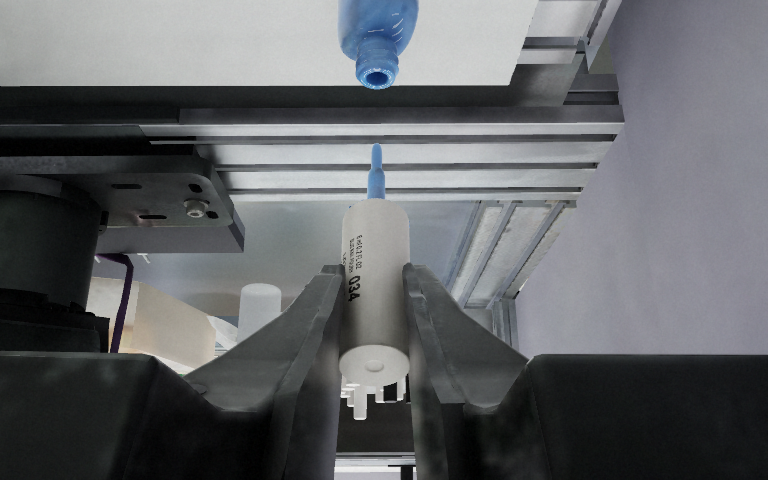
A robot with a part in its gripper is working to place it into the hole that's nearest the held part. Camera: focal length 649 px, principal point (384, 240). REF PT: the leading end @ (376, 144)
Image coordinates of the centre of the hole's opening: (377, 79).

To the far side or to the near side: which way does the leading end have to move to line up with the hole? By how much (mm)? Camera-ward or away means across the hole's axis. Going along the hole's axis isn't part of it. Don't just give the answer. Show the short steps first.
Leading end at (376, 144), hole at (377, 79)
Gap along the axis ≈ 18.5 mm
Pushed straight in, it lands at (376, 90)
Its miss has a component of 11.8 px to the far side
Scale that way ≈ 2.01 px/mm
Offset = 11.8 / 2.01 = 5.9 mm
So: near side, 5.9 mm
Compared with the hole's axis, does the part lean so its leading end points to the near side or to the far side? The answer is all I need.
far side
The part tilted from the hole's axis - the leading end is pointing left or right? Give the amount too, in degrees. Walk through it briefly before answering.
Leading end at (376, 144)
50 mm back along its center line: (375, 268)
If it were straight, that would be at (376, 312)
The difference has a component of 1.2 px left
At about 4.05 px/mm, that's 1.2 / 4.05 = 0.3 mm
Its tail end leans asin(0.3 / 50) = 0° that way
So: 0°
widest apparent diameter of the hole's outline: 21 px
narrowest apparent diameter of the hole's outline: 13 px
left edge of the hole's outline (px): (366, 79)
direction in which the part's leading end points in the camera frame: [0.00, -0.68, 0.73]
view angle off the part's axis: 35°
